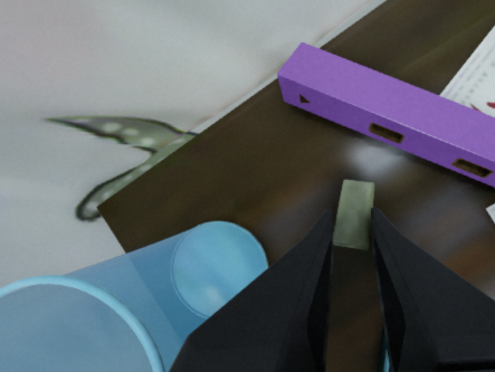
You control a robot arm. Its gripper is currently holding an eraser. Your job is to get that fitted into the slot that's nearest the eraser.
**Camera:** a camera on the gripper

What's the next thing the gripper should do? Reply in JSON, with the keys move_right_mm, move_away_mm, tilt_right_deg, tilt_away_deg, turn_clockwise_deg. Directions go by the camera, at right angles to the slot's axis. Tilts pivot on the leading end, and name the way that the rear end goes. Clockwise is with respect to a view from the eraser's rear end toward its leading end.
{"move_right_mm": 3.4, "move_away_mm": -4.1, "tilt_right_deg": -13, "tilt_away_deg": 7, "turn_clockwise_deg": 9}
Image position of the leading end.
[359, 183]
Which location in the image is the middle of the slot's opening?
[386, 133]
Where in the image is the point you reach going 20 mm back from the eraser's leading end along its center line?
[354, 215]
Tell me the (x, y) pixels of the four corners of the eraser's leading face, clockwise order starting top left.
[343, 178], [375, 182], [374, 187], [344, 184]
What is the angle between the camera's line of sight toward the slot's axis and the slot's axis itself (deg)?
54.0
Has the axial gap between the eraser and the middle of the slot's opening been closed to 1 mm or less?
No
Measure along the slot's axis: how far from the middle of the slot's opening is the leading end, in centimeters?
3.66 cm
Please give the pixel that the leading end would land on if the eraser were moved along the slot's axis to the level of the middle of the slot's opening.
[379, 134]
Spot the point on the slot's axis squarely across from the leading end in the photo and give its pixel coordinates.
[365, 182]
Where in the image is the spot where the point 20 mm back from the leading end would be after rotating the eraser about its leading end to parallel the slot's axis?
[345, 214]
